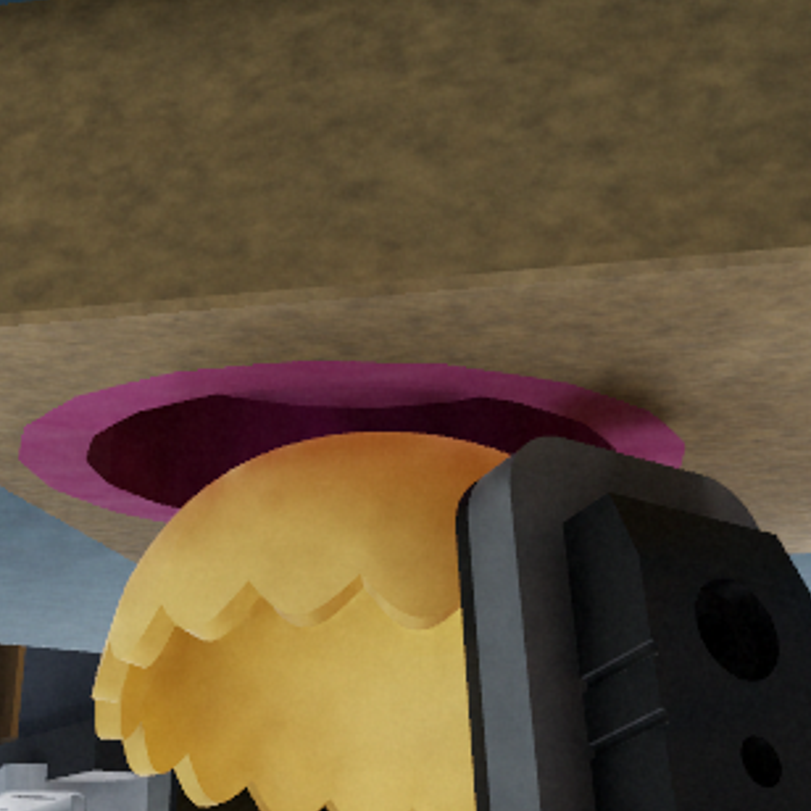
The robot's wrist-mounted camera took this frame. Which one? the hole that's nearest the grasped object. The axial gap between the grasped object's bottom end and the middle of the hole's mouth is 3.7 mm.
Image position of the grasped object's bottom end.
(404, 509)
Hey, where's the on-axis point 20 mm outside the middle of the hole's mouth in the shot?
(349, 709)
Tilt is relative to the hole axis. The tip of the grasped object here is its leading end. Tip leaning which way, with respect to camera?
Away from the camera.
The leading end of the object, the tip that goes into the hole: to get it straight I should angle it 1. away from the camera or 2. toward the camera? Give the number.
2
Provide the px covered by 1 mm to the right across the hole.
11.6
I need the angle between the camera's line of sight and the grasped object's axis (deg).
61°
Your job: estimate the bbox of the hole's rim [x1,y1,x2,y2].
[87, 385, 615, 527]
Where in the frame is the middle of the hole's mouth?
(351, 467)
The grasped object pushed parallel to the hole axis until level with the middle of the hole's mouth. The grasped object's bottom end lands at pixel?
(404, 466)
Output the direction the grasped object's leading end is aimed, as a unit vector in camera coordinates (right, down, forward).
[0.08, -0.76, 0.65]
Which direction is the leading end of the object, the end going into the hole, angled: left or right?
right
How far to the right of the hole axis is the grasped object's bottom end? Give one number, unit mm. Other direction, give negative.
5
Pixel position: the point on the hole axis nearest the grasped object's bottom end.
(350, 509)
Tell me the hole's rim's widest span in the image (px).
528 px
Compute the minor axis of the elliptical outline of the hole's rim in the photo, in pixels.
141 px
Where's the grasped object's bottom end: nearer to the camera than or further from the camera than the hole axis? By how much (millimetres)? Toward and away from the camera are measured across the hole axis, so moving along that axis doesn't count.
0 mm
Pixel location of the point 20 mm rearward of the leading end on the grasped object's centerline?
(389, 741)
